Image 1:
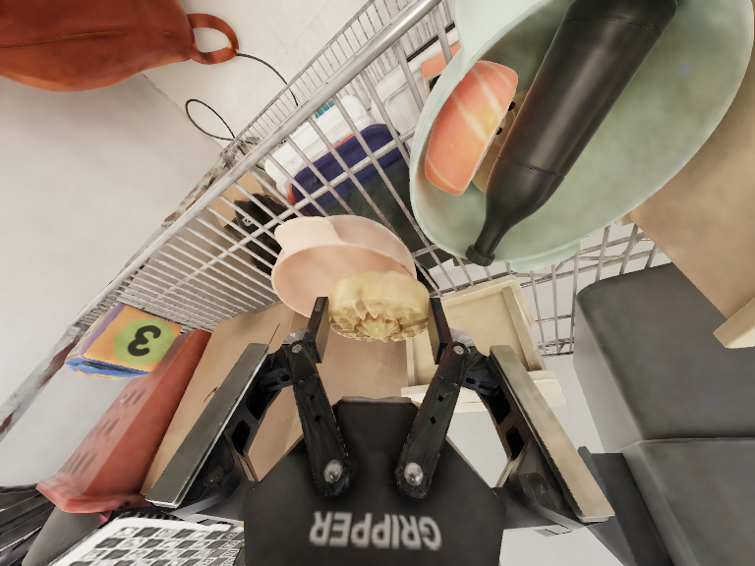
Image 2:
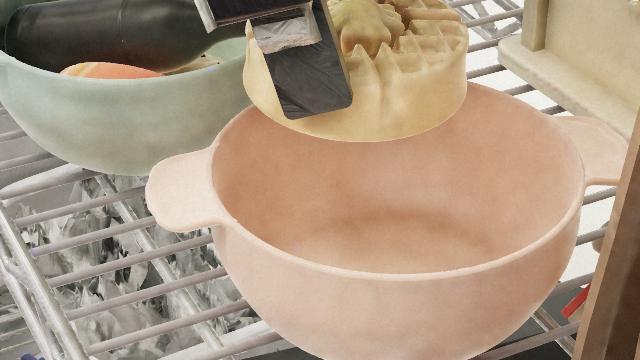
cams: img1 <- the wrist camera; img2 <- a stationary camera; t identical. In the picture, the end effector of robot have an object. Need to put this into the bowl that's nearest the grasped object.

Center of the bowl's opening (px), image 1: (346, 295)
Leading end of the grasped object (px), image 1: (378, 297)
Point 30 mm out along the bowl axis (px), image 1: (342, 328)
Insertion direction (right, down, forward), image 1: [0.03, -0.81, 0.59]
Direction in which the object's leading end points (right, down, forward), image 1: [0.03, -0.83, 0.56]
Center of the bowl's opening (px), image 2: (394, 163)
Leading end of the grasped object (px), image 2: (354, 86)
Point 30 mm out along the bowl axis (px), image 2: (396, 79)
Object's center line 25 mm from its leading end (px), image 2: (358, 17)
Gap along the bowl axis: 12 mm
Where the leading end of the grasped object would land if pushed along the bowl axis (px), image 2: (354, 116)
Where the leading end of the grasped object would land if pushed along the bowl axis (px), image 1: (379, 285)
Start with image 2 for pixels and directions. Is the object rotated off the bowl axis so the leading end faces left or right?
Left
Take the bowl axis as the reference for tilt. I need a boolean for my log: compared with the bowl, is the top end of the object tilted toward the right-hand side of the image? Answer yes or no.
yes
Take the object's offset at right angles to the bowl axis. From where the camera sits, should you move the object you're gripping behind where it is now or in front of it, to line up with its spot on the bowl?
In front
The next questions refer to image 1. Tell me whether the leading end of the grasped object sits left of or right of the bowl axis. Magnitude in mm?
Right, 26 mm
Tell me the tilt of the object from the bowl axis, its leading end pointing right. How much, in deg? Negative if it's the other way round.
-0.1
